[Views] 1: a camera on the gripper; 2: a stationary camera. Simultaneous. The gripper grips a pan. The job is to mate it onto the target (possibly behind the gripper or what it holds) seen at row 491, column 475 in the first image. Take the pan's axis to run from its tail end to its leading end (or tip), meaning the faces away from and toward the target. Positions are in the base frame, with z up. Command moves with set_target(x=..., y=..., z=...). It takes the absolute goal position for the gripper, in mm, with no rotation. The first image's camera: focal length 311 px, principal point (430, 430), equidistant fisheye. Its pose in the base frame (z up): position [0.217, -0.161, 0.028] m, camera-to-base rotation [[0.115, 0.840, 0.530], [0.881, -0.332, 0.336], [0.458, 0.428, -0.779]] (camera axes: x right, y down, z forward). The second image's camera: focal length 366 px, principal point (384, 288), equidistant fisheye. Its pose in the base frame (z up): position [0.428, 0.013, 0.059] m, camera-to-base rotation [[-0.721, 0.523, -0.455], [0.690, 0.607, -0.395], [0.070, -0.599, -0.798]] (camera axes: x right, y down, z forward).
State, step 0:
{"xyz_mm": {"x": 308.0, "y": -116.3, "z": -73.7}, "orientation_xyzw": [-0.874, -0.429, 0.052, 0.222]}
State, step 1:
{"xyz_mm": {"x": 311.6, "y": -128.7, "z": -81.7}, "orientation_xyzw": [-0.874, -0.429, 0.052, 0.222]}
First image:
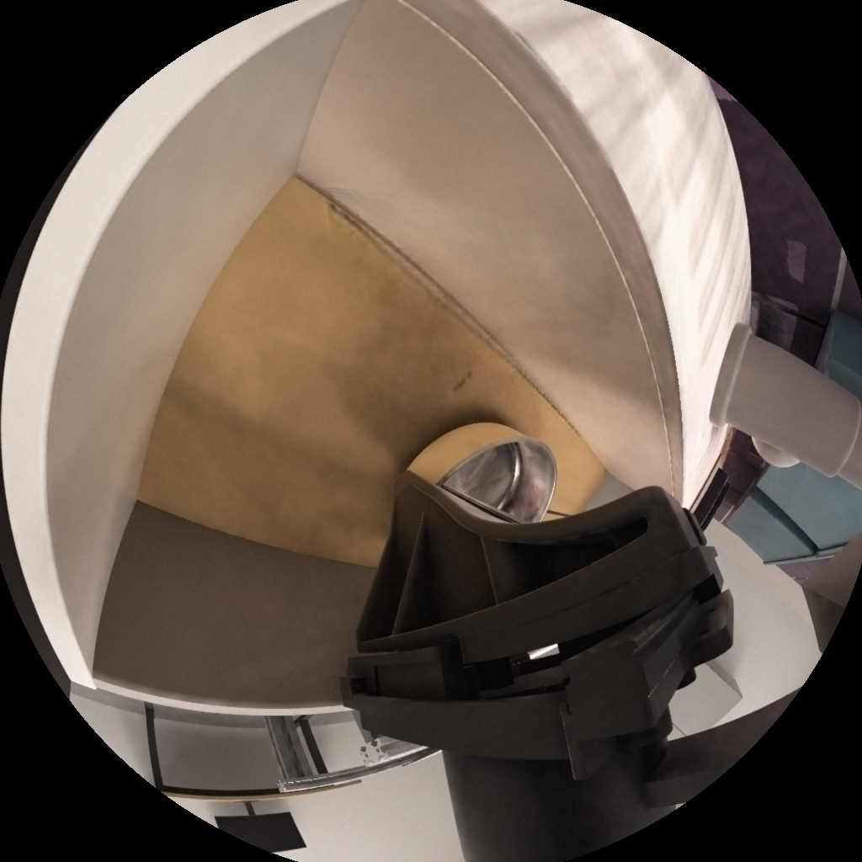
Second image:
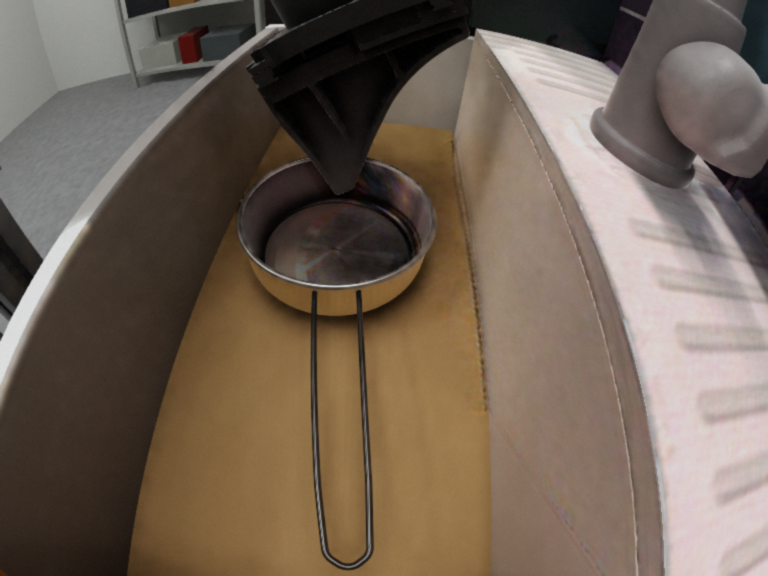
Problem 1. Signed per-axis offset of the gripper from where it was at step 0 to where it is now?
{"x": 3.6, "y": -12.4, "z": -8.0}
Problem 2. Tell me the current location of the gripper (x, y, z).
{"x": 311.6, "y": -128.7, "z": -81.7}
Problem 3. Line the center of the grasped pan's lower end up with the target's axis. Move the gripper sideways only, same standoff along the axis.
set_target(x=320.6, y=-116.3, z=-81.7)
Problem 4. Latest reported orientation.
[-0.874, -0.429, 0.052, 0.222]
